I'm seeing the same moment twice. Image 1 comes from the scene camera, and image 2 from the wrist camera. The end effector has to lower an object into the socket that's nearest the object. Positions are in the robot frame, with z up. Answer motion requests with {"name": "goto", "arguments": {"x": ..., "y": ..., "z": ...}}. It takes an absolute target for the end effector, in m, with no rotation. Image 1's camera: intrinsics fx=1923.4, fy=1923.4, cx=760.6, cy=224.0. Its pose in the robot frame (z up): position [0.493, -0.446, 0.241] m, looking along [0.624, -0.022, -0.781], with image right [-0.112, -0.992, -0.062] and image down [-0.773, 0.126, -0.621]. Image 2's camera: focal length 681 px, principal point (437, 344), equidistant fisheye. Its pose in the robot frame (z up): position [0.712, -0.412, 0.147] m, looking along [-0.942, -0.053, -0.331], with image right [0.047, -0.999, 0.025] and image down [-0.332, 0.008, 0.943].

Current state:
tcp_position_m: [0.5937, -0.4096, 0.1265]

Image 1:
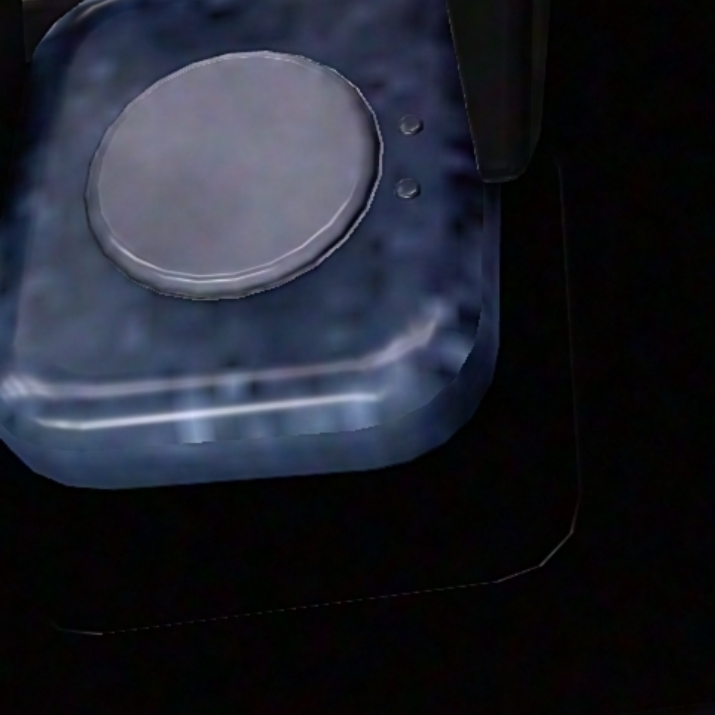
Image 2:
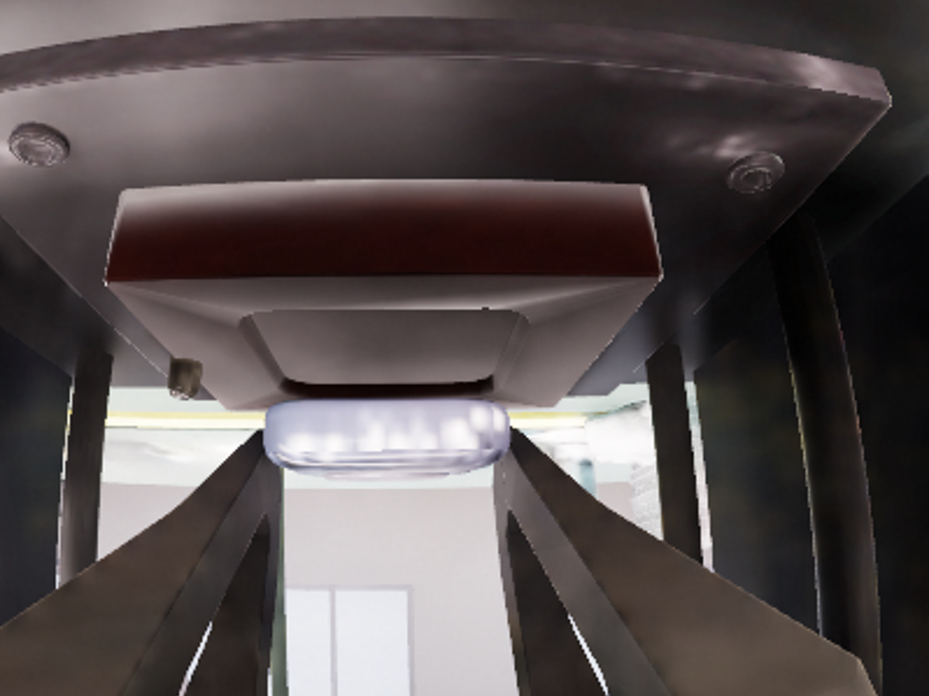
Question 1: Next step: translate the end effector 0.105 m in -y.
{"name": "goto", "arguments": {"x": 0.5937, "y": -0.5146, "z": 0.1265}}
